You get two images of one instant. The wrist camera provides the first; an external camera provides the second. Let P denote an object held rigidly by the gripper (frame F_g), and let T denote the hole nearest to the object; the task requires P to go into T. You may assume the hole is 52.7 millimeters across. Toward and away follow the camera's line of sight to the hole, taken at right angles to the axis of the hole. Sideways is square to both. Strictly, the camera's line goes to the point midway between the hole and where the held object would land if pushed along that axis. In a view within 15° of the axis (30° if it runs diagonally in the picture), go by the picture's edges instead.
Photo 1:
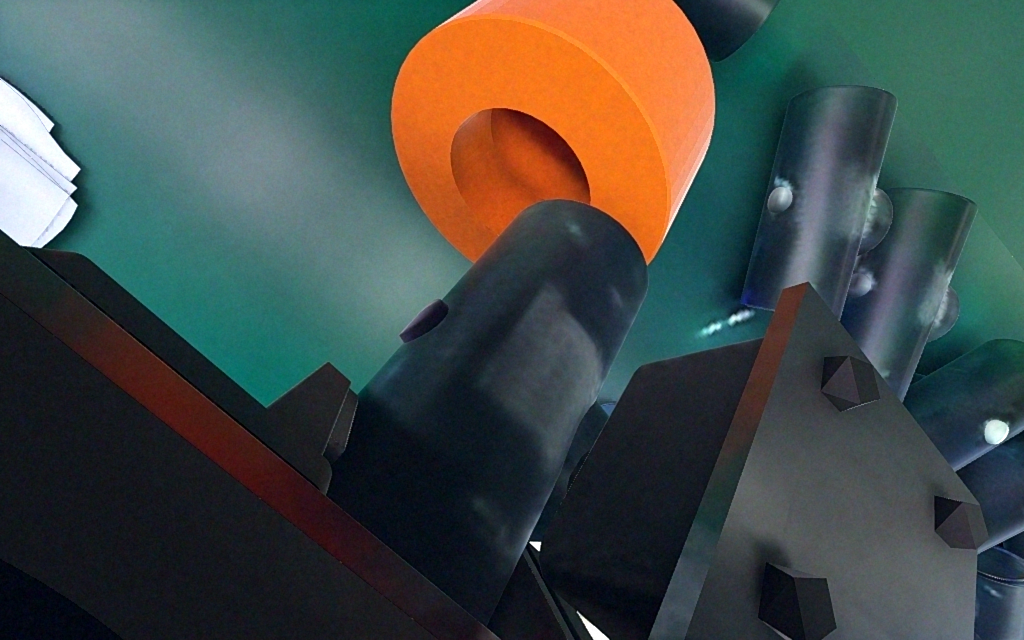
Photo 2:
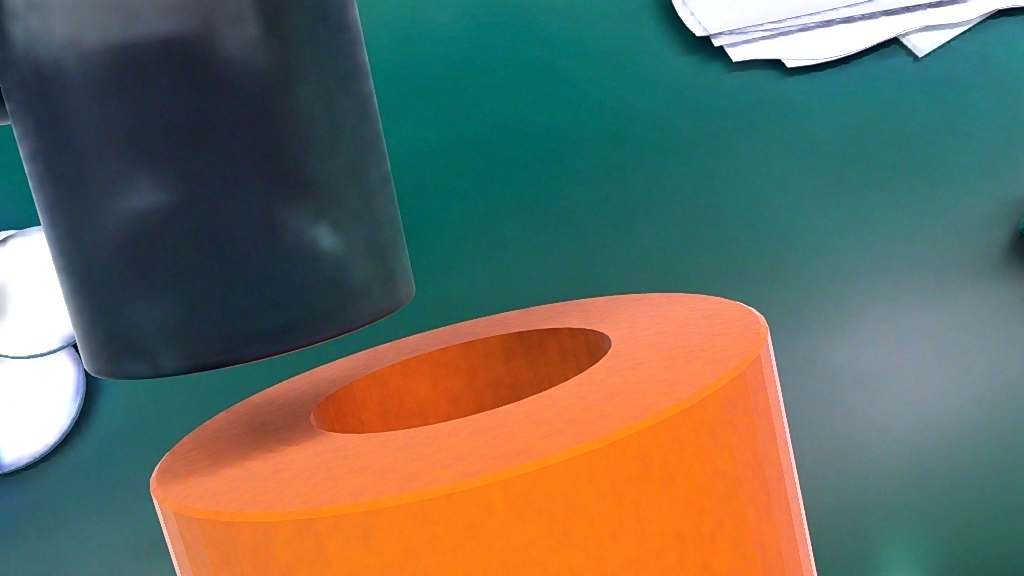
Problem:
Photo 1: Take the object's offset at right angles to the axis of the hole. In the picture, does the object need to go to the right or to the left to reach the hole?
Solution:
It needs to go to the left.
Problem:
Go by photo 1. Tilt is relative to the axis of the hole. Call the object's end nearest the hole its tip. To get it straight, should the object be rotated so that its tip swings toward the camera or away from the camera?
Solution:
Toward the camera
